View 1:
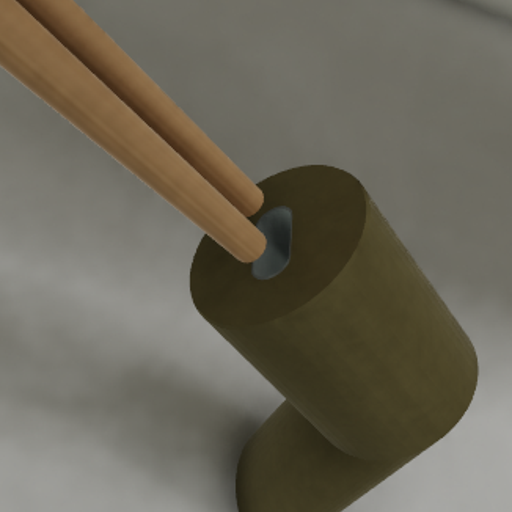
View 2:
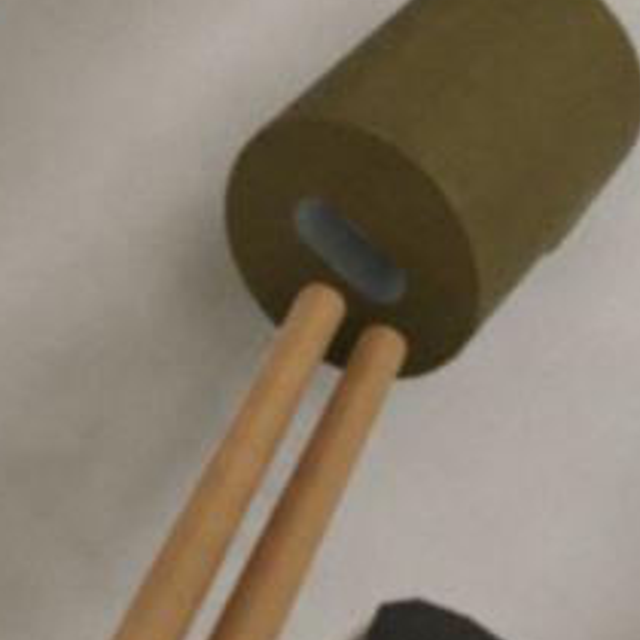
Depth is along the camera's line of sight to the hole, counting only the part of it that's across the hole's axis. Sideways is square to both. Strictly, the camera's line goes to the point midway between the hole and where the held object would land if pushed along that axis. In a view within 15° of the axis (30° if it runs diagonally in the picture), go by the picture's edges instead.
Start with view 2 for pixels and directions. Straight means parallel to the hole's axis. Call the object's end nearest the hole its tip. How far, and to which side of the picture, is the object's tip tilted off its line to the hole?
11.8° to the left
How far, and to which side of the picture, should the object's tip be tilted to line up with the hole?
11.8° to the right
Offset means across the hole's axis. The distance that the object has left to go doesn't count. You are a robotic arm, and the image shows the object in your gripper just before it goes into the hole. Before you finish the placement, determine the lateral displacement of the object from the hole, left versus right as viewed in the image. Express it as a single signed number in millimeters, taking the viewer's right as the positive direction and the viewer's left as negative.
+5.2 mm
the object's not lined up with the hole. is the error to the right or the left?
to the right
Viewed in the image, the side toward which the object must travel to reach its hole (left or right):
Left
